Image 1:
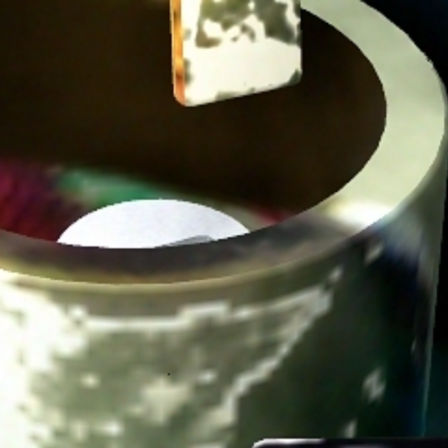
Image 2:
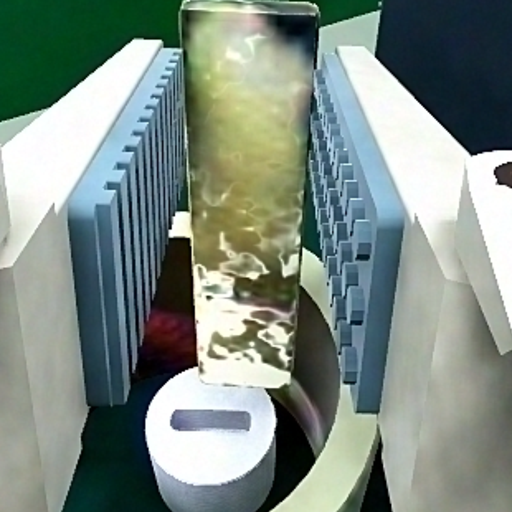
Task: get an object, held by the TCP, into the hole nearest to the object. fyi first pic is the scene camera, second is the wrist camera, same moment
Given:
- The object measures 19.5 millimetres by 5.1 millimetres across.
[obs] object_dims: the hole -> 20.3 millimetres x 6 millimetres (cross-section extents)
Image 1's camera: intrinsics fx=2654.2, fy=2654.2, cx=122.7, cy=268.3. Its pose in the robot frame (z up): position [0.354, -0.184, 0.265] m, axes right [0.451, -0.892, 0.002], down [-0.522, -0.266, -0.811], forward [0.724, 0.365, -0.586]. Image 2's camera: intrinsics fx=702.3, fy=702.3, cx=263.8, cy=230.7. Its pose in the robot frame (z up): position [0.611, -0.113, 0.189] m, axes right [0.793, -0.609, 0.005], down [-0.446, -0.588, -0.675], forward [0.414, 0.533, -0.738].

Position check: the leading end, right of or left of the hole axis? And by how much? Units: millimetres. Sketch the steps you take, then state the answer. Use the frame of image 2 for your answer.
Leading end at [245, 380], hole at [210, 420]
Gap along the axis ≈ 31.3 mm
Pushed straight in, it lands at [247, 447]
Its miss has a component of 34.6 px right
Scale that way ≈ 4.08 px/mm
Offset = 34.6 / 4.08 = 8.5 mm
So: Right, 8.5 mm
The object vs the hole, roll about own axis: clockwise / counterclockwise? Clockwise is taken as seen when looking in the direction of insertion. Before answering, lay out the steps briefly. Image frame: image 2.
Across its leading end, its midline runs from [199, 377] to [291, 383]
Matched to the hole, that would run from [199, 378] to [291, 382]
So it's rolled about 2° clockwise
So: Clockwise
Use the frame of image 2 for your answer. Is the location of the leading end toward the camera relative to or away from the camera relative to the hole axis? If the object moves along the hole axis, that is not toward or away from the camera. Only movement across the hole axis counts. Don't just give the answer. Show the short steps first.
Image 2: leading end at [245, 380], hole at [210, 420]
Image 1: leading end at [237, 93], hole at [157, 258]
Let g be the gap along the axis, d the offset away from image 2's camera, and s the offset to the right in image 2
s ≈ 8.5 mm
In image 2 it looks 7.1 mm out along the axis: 0.46 g + 0.89 d - 0.04 s = 7.1
In image 1 it looks 24.2 mm out along the axis: 0.81 g + 0.49 d + 0.31 s = 24.2
Solving: g = 31.4 mm, d = -7.9 mm
So: Toward
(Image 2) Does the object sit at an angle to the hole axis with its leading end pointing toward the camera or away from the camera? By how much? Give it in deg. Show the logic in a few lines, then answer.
If it were straight, the object would be seen about 30° from end-on
It's seen about 38° from end-on
Its back end leans 38 - 30 = 8° away from the camera, so its leading end points toward the camera
So: Toward, 8 degrees
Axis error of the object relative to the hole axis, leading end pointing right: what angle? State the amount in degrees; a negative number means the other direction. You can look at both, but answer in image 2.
-2
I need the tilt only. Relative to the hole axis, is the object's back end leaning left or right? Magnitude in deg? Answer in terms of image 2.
Right, 2 degrees
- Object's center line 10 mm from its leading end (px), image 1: [236, 30]
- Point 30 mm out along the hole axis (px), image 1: [159, 92]
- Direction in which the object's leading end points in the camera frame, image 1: [0.04, 0.88, 0.47]
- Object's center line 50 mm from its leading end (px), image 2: [247, 187]
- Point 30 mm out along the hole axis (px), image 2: [203, 355]
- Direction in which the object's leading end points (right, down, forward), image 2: [-0.02, 0.77, 0.64]
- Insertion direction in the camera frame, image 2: [-0.01, 0.67, 0.74]
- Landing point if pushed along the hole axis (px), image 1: [232, 267]
